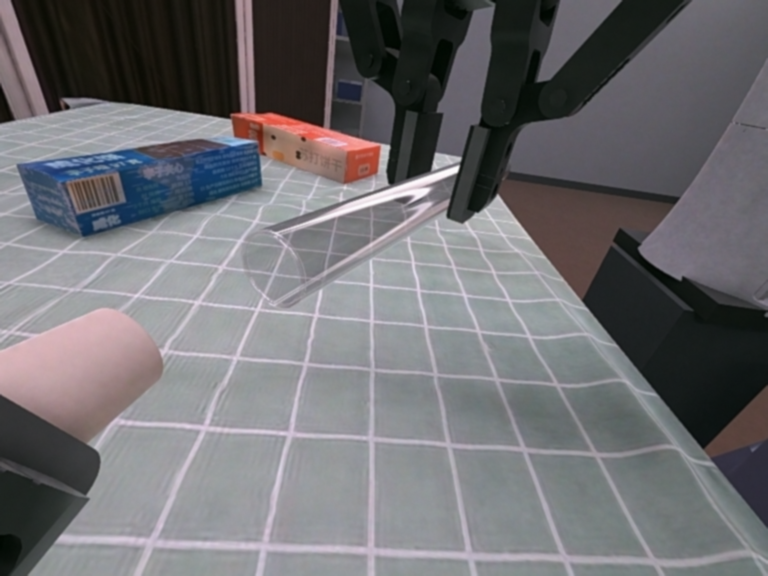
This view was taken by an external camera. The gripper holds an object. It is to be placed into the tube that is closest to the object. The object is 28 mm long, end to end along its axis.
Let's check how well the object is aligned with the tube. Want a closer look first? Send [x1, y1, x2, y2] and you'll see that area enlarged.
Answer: [0, 90, 420, 510]
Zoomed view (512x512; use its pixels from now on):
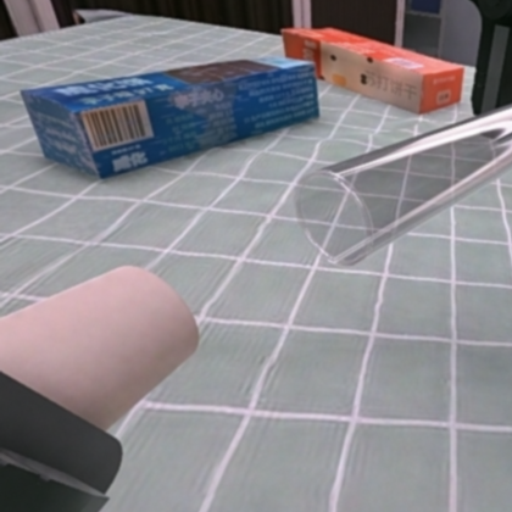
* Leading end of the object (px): (157, 311)
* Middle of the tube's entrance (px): (329, 221)
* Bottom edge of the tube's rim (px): (350, 261)
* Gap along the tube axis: 31.2 mm
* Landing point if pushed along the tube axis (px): (323, 231)
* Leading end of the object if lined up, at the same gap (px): (160, 300)
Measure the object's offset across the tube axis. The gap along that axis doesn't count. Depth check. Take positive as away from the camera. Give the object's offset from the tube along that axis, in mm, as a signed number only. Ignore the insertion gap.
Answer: +3.1
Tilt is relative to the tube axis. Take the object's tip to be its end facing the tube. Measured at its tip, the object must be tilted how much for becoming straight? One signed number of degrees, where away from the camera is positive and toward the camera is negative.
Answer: -9°
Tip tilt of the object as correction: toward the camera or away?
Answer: As correction, the tip should be tilted 9° toward the camera.
